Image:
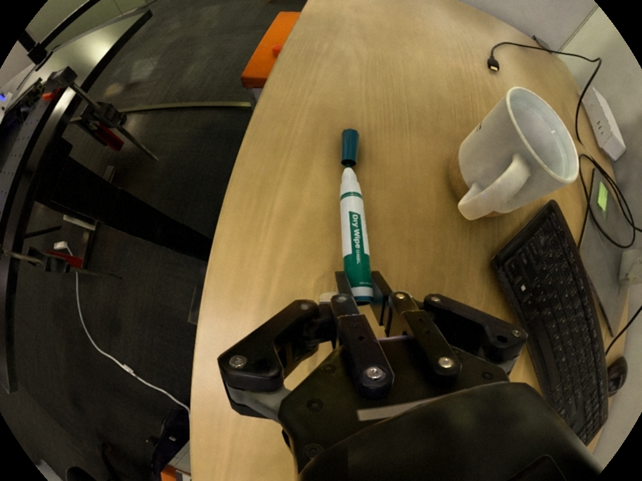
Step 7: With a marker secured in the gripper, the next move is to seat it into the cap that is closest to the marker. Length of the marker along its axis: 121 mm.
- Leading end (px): [347, 164]
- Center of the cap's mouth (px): [348, 163]
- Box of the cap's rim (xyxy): [341, 159, 355, 166]
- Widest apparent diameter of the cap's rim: 14 px
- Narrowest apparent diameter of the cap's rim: 7 px
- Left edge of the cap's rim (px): [341, 162]
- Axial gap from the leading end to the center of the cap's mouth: 7.4 mm
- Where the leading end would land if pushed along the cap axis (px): [347, 157]
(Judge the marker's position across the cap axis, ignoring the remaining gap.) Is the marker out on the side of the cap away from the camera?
No
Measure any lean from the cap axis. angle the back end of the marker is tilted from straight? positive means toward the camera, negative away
+14°
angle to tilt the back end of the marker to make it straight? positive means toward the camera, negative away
-14°
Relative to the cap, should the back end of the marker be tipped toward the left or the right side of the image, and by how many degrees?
Toward the left side, 7 degrees
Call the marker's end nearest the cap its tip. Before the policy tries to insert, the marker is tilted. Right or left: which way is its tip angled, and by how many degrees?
Left, 7 degrees
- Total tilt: 15°
